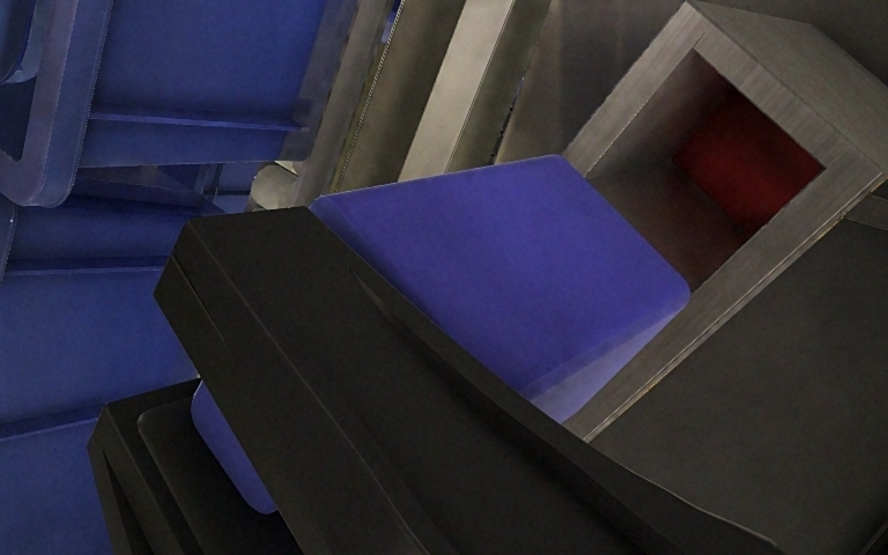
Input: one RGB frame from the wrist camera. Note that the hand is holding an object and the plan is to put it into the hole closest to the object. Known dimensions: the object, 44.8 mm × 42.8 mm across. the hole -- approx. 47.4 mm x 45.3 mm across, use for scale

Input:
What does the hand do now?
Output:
Swing the object's rear end 2.6° towards the camera, pivoting on its leading end. Shift the object 13.6 mm up in the image and 15.3 mm towards the camera. Then guide it straight in.
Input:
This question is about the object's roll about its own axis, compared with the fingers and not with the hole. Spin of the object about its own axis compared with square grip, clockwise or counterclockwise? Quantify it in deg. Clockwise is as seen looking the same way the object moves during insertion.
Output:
counterclockwise, 0.6°
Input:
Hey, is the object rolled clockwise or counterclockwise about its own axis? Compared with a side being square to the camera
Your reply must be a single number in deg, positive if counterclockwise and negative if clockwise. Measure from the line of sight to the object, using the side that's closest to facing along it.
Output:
21.7
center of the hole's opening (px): [692, 175]
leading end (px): [560, 288]
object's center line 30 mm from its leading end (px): [482, 323]
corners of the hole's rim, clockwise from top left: [692, 48], [825, 168], [692, 293], [581, 180]
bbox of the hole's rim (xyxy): [581, 48, 825, 293]
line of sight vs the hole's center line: 19.1°
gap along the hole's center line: 60.8 mm
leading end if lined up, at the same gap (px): [596, 205]
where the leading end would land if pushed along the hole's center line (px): [660, 241]
